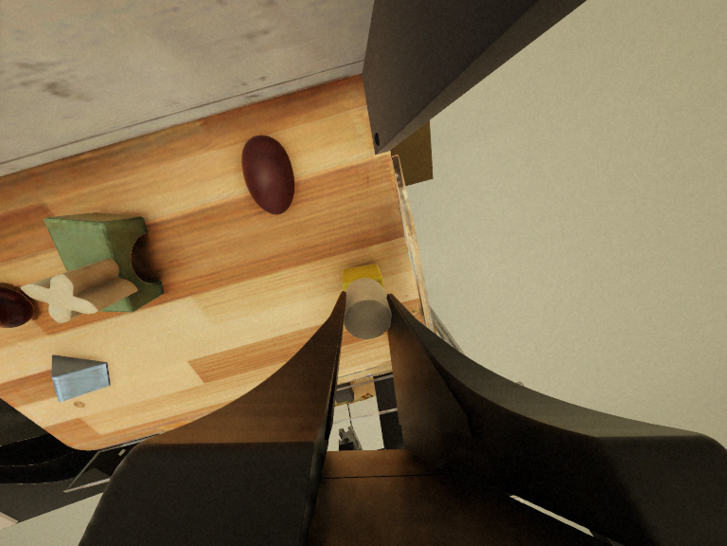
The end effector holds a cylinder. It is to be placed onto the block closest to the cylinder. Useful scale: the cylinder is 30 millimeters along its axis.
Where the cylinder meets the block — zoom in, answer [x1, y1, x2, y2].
[320, 230, 420, 330]
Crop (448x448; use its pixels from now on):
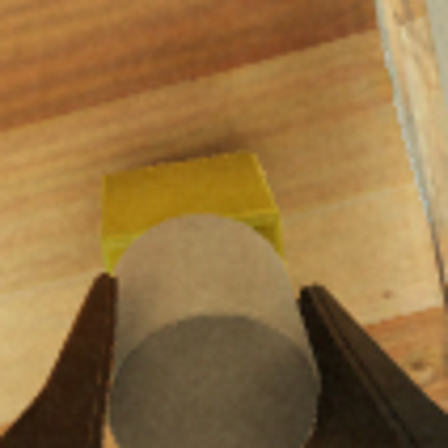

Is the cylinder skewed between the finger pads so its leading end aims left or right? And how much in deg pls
0.0 degrees

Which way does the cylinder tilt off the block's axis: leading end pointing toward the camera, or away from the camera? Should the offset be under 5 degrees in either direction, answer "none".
none

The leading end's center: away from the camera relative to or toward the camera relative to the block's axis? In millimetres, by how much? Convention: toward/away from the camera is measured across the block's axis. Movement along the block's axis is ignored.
toward, 3 mm

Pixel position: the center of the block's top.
(201, 304)

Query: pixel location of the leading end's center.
(198, 294)

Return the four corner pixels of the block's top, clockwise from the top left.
(98, 243), (278, 210), (298, 360), (130, 391)

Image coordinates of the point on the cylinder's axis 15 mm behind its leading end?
(205, 345)

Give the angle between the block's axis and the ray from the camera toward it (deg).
29.5 degrees

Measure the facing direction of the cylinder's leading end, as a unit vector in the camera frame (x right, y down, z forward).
[-0.06, -0.39, 0.92]

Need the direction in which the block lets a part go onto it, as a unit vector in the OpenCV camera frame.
[-0.09, -0.38, 0.92]

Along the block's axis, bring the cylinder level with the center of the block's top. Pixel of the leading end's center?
(197, 287)
